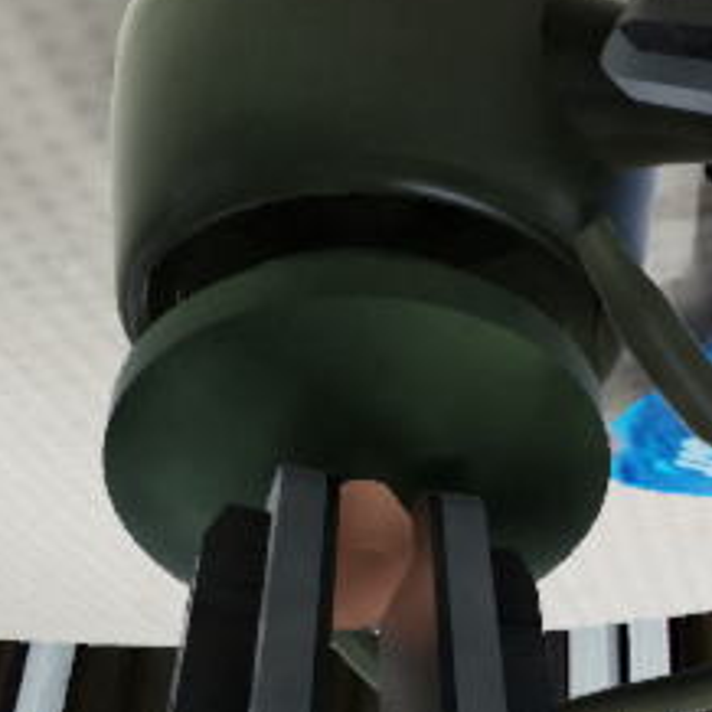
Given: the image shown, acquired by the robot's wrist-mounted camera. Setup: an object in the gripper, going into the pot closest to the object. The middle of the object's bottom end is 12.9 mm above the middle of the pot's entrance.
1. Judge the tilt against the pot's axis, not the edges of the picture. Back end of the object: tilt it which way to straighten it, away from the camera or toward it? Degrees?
Away from the camera, 14°

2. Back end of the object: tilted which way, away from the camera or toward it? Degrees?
Toward the camera, 14°

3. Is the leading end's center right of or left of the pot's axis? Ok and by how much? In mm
1 mm left

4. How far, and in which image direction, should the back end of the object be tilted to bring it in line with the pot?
3° to the left

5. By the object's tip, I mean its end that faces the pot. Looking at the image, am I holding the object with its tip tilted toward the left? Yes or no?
Yes

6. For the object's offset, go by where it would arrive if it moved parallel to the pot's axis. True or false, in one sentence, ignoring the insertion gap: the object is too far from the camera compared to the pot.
False, it is not too far from the camera.

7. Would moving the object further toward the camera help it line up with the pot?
No
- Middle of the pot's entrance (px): [370, 352]
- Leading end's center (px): [357, 411]
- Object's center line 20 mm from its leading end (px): [355, 523]
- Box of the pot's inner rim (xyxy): [140, 193, 604, 464]
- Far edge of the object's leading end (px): [349, 536]
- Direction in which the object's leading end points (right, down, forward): [0.02, -0.50, 0.86]
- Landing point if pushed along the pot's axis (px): [363, 335]
